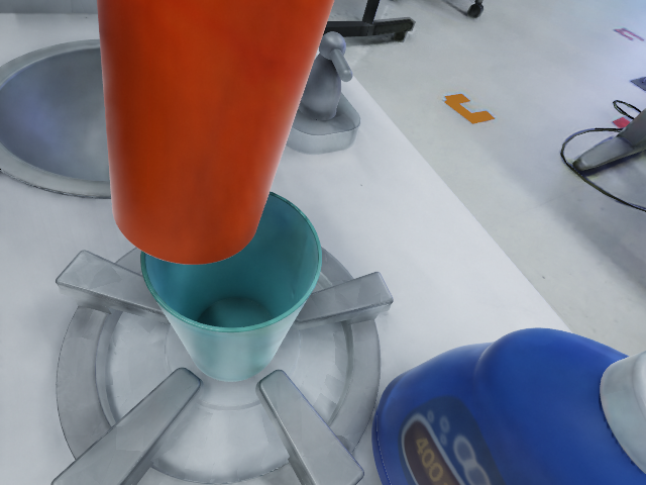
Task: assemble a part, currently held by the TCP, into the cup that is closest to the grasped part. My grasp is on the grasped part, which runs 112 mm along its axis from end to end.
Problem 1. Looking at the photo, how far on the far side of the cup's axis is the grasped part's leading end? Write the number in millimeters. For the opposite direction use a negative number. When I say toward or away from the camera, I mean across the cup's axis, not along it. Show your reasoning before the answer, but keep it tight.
Bottom at [190, 211], cup at [236, 248]
Gap along the axis ≈ 9.0 mm
Pushed straight in, it lands at [193, 232]
Its miss has a component of 18.0 px farther from the camera
Scale that way ≈ 2.92 px/mm
Offset = 18.0 / 2.92 = 6.2 mm
So: 6.2
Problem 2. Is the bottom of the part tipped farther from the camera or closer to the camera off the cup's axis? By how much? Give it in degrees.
closer, 2°
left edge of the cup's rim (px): [144, 253]
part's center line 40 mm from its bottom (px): [211, 61]
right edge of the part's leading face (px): [257, 216]
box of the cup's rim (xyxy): [145, 187, 318, 326]
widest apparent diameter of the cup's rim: 173 px
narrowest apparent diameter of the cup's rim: 139 px
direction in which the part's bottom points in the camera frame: [-0.35, 0.61, 0.71]
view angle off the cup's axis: 35°
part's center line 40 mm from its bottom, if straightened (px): [170, 60]
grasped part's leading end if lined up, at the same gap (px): [237, 228]
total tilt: 10°
